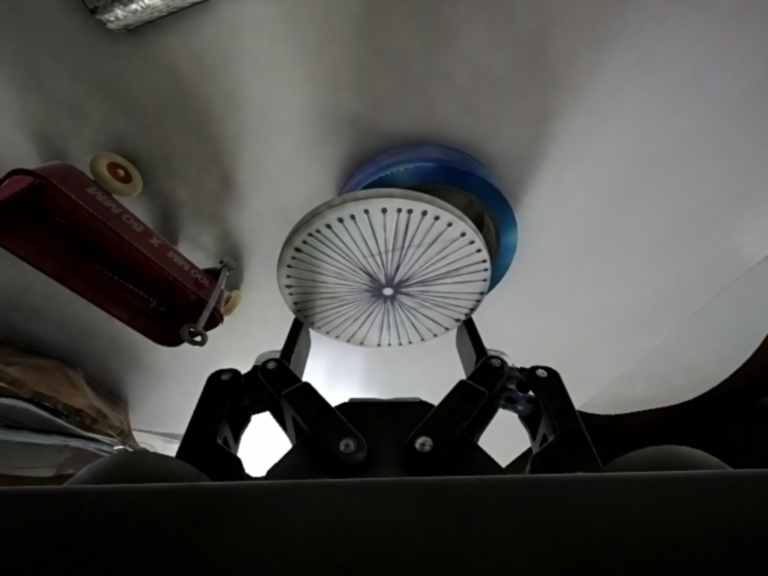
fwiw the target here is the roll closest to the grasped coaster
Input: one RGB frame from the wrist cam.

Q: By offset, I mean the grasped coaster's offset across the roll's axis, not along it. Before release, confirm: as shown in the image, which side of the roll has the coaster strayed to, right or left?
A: Left
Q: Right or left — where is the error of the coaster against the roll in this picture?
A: Left
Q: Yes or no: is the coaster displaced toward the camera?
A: No
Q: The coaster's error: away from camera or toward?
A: Away from the camera.
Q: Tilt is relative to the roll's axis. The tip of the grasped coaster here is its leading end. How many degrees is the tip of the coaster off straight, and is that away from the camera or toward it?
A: 3.8°, toward the camera
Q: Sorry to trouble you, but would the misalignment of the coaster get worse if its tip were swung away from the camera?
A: No
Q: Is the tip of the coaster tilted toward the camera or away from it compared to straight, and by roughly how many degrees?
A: Toward the camera, 3.8°
